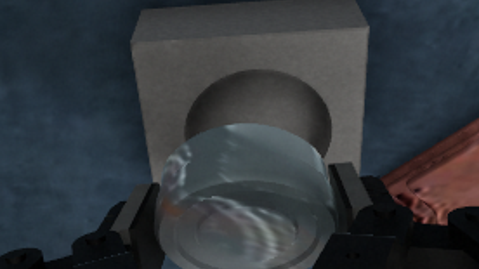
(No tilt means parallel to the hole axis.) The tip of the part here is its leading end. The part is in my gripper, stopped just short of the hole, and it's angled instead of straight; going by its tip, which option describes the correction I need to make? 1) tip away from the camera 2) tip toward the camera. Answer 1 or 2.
1
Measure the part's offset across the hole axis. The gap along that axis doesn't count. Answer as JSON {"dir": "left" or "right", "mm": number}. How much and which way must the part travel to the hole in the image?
{"dir": "right", "mm": 5.7}
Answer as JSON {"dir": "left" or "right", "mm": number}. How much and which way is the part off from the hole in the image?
{"dir": "left", "mm": 5.7}
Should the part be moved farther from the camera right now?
Yes
